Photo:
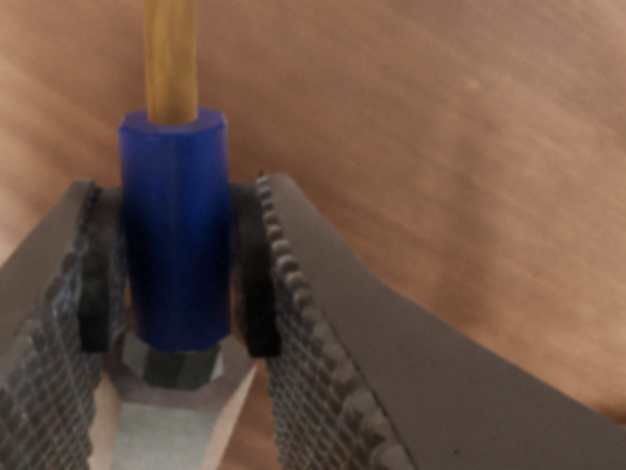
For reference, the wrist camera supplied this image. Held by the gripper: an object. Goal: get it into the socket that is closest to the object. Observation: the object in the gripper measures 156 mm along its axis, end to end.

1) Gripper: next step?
Tilt the object's rear end 13 deg right and 6 deg toward the camera, pivoting on its leading end. Then slide it straight in.
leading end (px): (182, 327)
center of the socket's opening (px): (173, 353)
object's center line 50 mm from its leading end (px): (169, 20)
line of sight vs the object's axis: 55 deg
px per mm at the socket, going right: 6.1
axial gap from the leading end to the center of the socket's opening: 6.3 mm
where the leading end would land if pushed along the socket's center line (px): (176, 353)
